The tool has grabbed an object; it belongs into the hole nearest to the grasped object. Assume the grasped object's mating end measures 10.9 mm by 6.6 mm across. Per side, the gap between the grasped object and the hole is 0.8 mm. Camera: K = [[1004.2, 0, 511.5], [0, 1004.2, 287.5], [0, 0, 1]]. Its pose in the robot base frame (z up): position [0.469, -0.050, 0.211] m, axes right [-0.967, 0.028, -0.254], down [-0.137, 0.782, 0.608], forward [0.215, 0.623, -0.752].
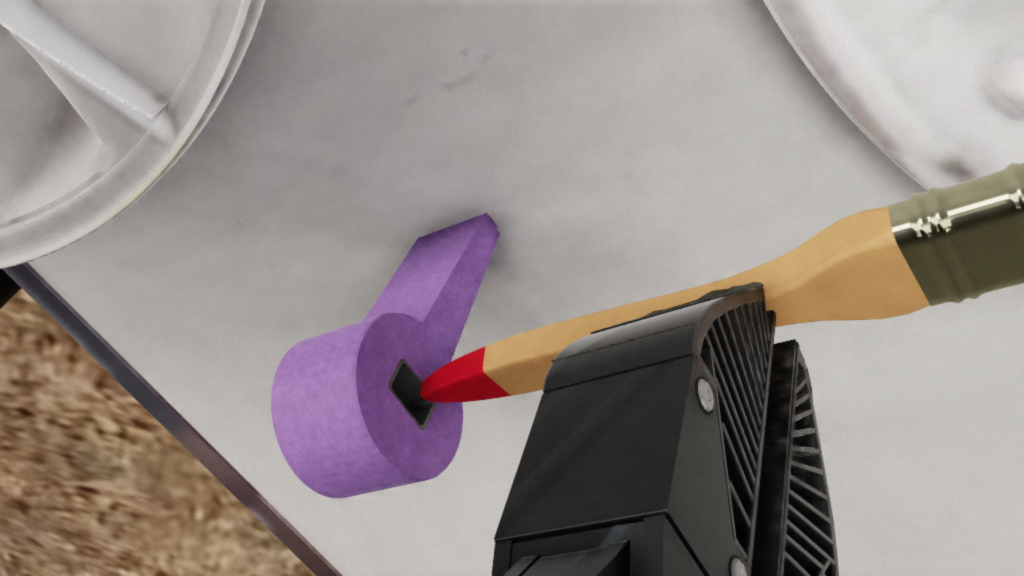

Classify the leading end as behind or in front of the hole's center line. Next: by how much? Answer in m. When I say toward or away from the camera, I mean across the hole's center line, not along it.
Behind, 0.0042 m
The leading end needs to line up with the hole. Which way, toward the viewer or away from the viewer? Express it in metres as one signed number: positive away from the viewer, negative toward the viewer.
-0.0042
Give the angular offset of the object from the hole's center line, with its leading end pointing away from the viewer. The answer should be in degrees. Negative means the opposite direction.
0
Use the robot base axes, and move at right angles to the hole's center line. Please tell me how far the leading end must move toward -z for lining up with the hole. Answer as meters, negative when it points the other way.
-0.0034
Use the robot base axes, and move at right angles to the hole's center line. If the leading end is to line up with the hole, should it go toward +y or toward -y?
-y
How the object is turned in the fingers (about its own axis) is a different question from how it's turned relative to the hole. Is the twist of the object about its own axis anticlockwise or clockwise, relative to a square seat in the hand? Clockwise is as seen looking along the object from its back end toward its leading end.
Anticlockwise
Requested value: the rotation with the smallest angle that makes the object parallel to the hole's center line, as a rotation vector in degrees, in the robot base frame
[0, 0, 0]
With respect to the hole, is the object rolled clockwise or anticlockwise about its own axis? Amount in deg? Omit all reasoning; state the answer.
Anticlockwise, 17°
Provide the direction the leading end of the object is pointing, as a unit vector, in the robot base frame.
[0.87, 0.49, 0.00]
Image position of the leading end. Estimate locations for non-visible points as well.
(425, 391)
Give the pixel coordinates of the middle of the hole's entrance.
(412, 394)
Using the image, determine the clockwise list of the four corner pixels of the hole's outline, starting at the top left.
(403, 361), (434, 401), (422, 427), (390, 386)
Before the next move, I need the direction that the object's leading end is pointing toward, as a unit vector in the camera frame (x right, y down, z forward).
[-0.83, 0.27, 0.49]
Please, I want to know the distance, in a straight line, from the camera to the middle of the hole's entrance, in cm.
22.0 cm
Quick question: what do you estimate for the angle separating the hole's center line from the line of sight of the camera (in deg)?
53°
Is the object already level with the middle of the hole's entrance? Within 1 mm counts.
Yes
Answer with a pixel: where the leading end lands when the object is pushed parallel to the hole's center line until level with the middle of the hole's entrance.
(424, 391)
